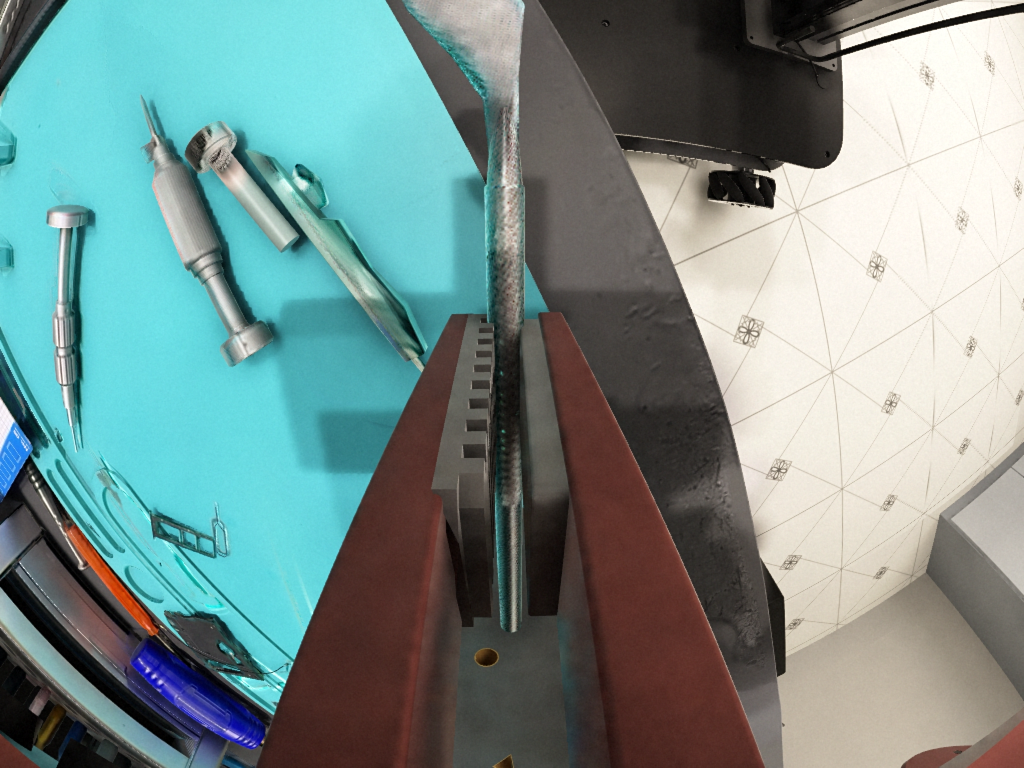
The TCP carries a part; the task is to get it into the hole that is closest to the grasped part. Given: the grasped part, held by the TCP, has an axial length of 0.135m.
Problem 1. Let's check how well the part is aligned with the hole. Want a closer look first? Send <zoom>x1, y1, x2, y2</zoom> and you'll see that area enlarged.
<zoom>440, 530, 630, 720</zoom>
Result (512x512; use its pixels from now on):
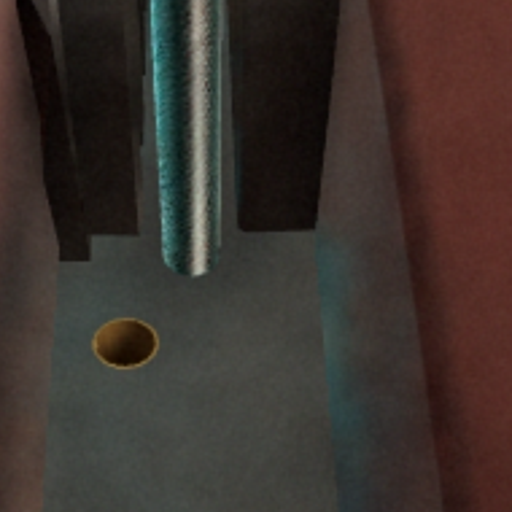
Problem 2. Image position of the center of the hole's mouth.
(125, 343)
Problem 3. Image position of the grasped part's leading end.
(191, 257)
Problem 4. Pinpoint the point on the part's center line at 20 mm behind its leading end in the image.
(189, 134)
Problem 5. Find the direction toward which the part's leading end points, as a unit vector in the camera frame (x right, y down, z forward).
[0.01, 0.88, 0.47]
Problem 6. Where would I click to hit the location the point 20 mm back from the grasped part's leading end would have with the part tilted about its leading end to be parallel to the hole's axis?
(185, 116)
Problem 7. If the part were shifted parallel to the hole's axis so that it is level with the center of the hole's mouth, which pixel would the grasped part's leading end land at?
(195, 342)
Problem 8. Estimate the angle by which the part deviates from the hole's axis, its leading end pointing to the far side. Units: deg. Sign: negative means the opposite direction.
6
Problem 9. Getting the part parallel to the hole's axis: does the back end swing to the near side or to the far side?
Far side
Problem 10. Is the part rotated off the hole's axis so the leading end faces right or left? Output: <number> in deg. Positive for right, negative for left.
0
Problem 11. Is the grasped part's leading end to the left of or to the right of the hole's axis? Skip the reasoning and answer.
Right
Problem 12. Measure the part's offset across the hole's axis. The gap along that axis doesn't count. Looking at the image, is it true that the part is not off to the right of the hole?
No
